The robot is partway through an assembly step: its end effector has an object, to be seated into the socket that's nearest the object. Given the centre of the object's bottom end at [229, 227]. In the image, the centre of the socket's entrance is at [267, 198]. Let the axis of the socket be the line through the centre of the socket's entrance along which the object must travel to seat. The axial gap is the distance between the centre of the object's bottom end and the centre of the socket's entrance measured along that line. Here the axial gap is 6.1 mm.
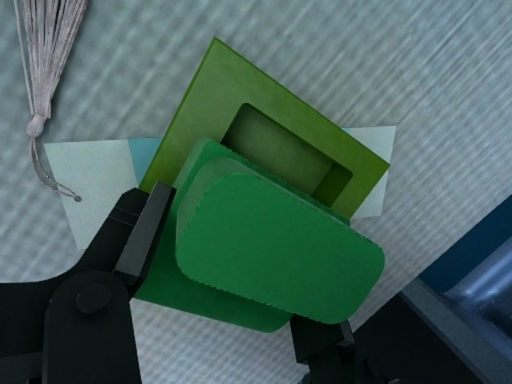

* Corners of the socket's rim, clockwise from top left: [244, 99], [354, 173], [283, 271], [174, 224]
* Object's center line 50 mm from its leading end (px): [261, 299]
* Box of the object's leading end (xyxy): [130, 132, 313, 299]
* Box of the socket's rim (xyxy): [174, 99, 354, 271]
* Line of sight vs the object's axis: 27°
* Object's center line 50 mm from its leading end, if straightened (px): [240, 312]
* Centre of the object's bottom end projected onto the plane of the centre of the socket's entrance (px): [228, 221]
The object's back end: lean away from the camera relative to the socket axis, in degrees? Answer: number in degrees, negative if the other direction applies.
-2
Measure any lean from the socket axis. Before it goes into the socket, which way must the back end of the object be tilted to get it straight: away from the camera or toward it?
The back end must be tilted 2° away from the camera.
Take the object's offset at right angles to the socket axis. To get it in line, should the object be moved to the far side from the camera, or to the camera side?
To the camera side, 5.6 mm.
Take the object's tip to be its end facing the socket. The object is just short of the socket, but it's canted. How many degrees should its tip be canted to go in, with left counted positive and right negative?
-8°
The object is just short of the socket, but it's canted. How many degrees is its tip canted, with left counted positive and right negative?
+8°
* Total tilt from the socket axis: 8°
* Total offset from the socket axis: 22.4 mm
